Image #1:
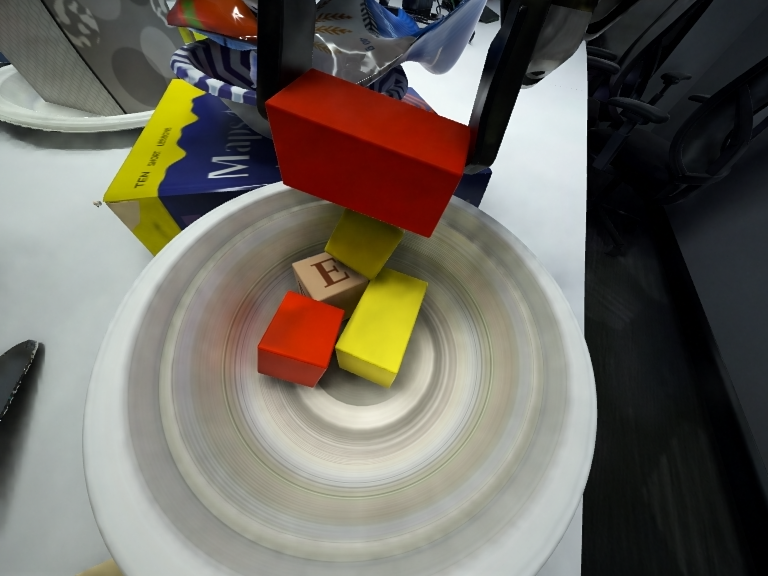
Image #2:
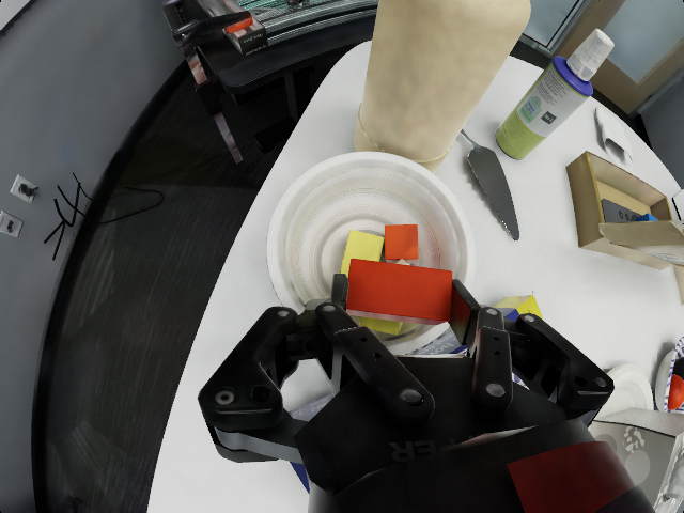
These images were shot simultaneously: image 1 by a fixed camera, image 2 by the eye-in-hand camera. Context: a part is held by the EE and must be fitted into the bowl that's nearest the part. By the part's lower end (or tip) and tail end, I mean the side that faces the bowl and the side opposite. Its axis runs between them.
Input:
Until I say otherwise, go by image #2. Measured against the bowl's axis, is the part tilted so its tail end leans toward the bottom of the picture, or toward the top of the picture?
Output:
Up
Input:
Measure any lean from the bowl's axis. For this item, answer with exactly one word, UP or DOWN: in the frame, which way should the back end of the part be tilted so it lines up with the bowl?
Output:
DOWN
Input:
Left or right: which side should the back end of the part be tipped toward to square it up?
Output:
Right
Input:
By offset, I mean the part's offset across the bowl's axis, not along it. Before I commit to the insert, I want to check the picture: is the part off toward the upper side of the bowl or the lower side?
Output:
It's off toward the lower side in the picture.
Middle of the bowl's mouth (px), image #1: (366, 291)
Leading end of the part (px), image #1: (368, 189)
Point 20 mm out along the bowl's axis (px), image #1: (369, 253)
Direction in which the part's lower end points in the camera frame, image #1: [-0.17, 0.47, 0.87]
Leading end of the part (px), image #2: (394, 298)
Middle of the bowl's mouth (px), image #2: (377, 244)
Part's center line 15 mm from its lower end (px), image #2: (397, 293)
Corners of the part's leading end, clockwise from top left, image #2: (351, 270), (440, 281), (437, 325), (344, 314)
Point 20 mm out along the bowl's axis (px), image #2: (383, 235)
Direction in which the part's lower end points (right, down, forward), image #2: [0.04, 0.33, 0.94]
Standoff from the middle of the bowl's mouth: 15 mm
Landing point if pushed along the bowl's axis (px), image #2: (389, 300)
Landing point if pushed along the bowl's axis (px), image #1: (367, 218)
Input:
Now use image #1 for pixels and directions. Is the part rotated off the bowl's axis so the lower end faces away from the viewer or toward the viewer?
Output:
Away
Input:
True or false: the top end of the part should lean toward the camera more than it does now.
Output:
False
